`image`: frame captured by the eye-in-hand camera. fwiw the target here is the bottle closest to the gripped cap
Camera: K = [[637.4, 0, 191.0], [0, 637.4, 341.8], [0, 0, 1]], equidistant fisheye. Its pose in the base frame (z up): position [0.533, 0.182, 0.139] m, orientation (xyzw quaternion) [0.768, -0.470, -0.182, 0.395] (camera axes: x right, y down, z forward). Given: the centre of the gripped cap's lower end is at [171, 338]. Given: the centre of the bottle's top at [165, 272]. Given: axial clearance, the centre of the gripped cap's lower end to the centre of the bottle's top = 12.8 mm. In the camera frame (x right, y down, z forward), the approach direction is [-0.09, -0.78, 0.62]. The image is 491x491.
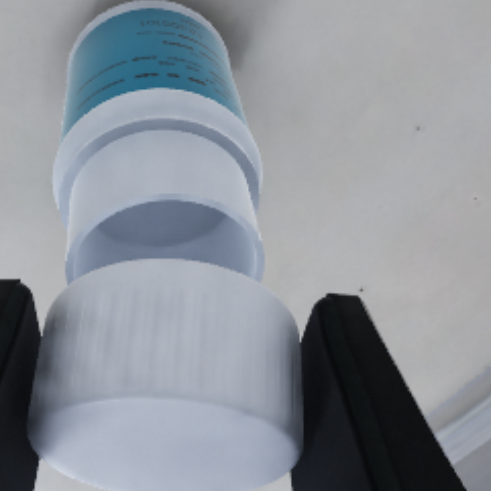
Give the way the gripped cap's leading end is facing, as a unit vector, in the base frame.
[0.16, -0.06, -0.99]
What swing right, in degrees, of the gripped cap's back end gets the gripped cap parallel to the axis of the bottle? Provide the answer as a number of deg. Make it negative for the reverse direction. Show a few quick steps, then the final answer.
Leading end at [171, 338]
10 mm back along its center line: [167, 401]
If it were straight, that would be at [177, 397]
The difference has a component of 10.4 px left
At about 7.56 px/mm, that's 10.4 / 7.56 = 1.4 mm
Its back end leans asin(1.4 / 10) = 8° that way, so its leading end points right
So: +8
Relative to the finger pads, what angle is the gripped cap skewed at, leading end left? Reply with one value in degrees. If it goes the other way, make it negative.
-2
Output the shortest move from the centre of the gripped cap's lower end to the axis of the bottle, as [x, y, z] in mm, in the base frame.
[0.3, 0.2, 0.0]
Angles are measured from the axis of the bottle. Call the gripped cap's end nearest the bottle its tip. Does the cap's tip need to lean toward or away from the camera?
It needs to lean away from the camera.
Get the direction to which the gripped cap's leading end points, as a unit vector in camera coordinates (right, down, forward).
[0.04, -0.84, 0.54]
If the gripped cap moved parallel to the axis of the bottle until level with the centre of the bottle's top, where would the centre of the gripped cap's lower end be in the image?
[166, 274]
